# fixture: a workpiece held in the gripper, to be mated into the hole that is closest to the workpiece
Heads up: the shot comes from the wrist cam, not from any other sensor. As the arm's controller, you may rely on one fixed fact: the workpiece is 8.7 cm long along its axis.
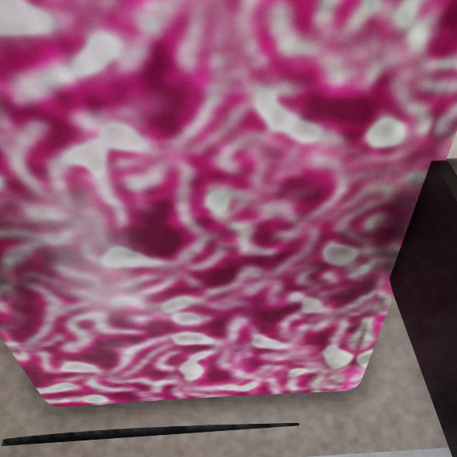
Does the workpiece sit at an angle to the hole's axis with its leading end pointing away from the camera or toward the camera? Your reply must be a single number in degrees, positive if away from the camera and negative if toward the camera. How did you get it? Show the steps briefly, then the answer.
If it were straight, the workpiece would be seen about 30° from end-on
It's seen about 26° from end-on
Its tail end leans 30 - 26 = 4° toward the camera, so its leading end points away from the camera
=> 4

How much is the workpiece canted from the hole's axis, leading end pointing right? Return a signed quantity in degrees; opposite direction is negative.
1

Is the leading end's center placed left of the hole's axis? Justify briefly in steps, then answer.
Leading end at (206,397), hole at (154,431)
Gap along the axis ≈ 10.4 mm
Pushed straight in, it lands at (208,424)
Its miss has a component of 54.9 px right
Scale that way ≈ 4.99 px/mm
Offset = 54.9 / 4.99 = 11.0 mm
=> No

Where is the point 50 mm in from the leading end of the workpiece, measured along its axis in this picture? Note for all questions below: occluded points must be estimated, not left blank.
(187,207)

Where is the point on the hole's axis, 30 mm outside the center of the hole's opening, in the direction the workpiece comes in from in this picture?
(134,342)

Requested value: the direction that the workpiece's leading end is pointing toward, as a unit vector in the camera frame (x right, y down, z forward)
[-0.02, 0.66, 0.75]

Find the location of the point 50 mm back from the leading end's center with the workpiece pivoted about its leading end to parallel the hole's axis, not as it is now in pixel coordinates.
(192,185)
